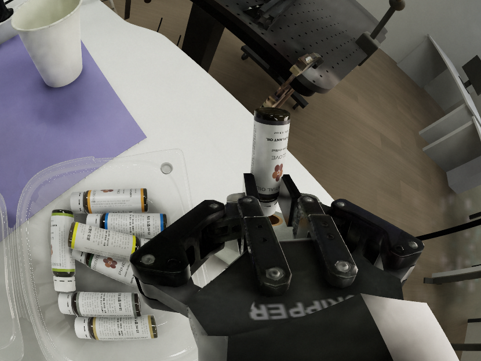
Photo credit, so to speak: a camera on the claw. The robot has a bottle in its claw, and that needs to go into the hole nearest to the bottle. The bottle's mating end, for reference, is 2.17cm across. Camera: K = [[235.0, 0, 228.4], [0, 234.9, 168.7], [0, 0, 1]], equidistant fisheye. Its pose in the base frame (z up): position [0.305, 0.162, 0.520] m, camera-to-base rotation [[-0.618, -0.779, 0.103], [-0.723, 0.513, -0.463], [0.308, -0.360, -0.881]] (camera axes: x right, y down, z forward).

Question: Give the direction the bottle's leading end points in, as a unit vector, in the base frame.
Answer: [-0.63, 0.25, -0.74]

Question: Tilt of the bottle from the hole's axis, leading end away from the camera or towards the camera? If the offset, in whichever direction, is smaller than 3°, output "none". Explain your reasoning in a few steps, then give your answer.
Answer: If it were straight, the bottle would be seen about 70° from end-on
It's seen about 53° from end-on
Its back end leans 70 - 53 = 17° towards the camera, so its leading end points away from the camera
So: Away

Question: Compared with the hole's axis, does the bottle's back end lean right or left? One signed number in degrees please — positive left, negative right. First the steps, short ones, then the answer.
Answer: Leading end at (262, 208)
50 mm back along its center line: (268, 150)
If it were straight, that would be at (270, 145)
The difference has a component of 0.7 px left
At about 1.38 px/mm, that's 0.7 / 1.38 = 0.5 mm
Its back end leans asin(0.5 / 50) = 1° that way, so its leading end points right
So: 1

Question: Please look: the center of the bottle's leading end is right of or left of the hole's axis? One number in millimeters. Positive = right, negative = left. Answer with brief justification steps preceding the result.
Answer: Leading end at (262, 208), hole at (264, 218)
Gap along the axis ≈ 10.1 mm
Pushed straight in, it lands at (260, 220)
Its miss has a component of 3.7 px left
Scale that way ≈ 1.22 px/mm
Offset = 3.7 / 1.22 = 3.0 mm
So: -3.0

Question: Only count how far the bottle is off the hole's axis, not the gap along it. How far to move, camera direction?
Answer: 4.8 mm away from the camera.

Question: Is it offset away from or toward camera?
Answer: Toward

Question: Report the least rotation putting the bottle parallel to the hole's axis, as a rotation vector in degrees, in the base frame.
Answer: [13, 9, -8]

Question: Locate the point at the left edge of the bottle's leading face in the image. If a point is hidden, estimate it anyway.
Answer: (249, 207)

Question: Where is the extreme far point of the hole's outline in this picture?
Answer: (265, 213)

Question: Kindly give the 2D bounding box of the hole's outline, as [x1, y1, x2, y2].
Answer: [250, 213, 279, 224]

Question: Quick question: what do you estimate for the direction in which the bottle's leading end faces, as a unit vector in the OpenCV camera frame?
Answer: [-0.02, 0.88, 0.47]
